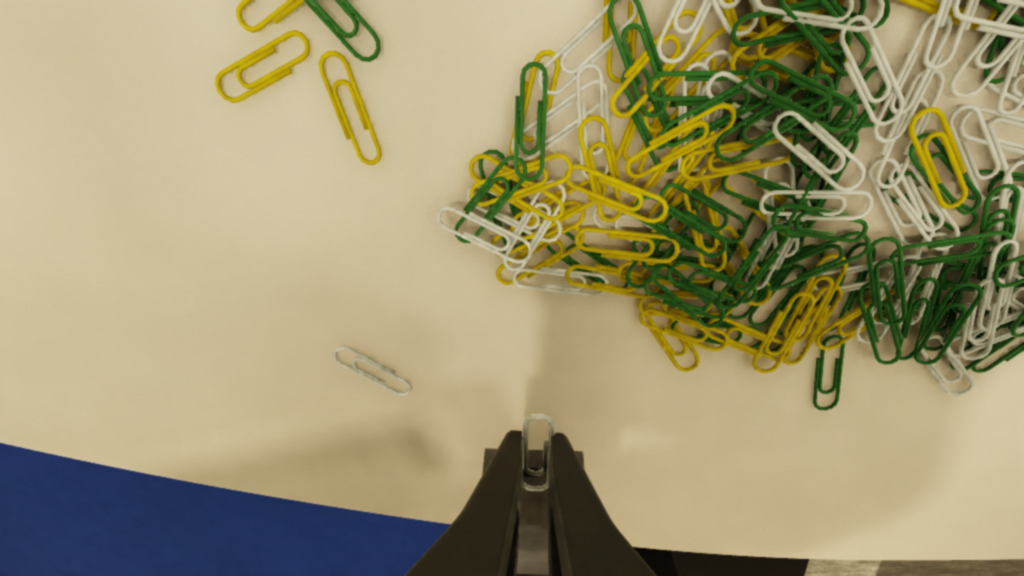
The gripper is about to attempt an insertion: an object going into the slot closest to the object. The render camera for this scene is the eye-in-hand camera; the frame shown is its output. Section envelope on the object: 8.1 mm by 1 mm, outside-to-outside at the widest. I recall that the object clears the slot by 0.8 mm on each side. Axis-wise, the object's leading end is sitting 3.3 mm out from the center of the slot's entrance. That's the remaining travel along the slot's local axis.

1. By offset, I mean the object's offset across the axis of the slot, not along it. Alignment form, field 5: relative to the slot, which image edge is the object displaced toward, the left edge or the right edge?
Right edge
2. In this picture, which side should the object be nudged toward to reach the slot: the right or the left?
It should be nudged toward the left.
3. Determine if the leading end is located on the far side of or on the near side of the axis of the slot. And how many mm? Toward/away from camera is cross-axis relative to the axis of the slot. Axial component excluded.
6.4 mm to the near side
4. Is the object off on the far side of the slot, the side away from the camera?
No
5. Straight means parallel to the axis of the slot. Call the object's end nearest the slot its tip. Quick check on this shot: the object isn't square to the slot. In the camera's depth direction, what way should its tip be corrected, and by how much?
Away from the camera, 6°
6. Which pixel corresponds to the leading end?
x=534, y=490
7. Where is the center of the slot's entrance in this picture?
x=520, y=471
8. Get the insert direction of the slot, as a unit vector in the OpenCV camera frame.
[0.02, 0.74, 0.67]
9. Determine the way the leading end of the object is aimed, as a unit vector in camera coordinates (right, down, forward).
[0.01, 0.81, 0.59]
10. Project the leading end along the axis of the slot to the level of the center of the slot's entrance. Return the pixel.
x=534, y=496
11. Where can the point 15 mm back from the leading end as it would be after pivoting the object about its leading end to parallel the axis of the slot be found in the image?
x=535, y=460
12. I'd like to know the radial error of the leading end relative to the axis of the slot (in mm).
7.3
